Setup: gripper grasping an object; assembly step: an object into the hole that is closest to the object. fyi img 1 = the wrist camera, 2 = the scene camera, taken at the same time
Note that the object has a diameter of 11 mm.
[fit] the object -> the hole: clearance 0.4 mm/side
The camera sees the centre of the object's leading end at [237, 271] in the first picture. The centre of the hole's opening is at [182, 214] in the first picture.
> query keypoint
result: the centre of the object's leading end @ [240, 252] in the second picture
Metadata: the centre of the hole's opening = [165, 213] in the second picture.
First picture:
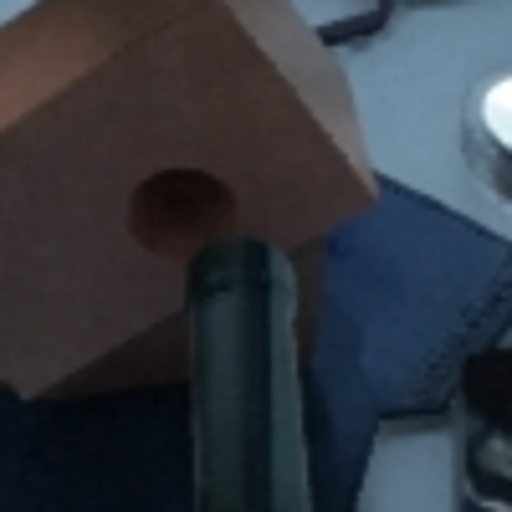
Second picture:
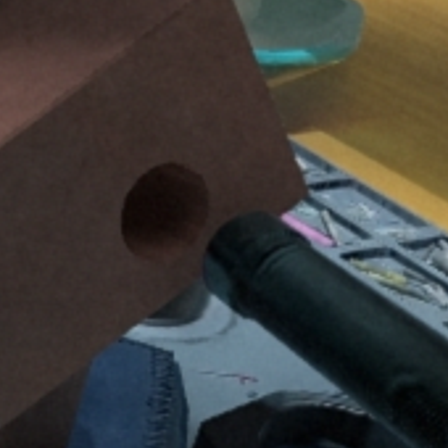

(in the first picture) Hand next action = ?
Tilt the object's tail end 7.9° toward the camera, pivoting on its leading end. Move the object 5.2 mm left and 3.0 mm toward the camera. Then slide it straight in.
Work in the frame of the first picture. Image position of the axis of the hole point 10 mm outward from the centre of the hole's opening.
[184, 261]
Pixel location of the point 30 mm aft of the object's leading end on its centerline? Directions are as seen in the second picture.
[417, 384]
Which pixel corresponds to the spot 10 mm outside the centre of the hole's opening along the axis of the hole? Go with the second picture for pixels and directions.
[215, 237]
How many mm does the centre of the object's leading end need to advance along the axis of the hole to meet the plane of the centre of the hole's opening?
7.7 mm
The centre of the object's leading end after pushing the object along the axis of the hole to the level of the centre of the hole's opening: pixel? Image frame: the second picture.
[201, 233]
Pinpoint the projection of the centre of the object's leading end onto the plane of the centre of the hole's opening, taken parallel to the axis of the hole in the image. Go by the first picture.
[234, 234]
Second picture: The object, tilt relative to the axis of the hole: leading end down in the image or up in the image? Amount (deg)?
Up, 7.3°
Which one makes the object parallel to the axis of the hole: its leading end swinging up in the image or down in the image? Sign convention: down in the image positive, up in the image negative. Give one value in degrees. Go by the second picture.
7.3
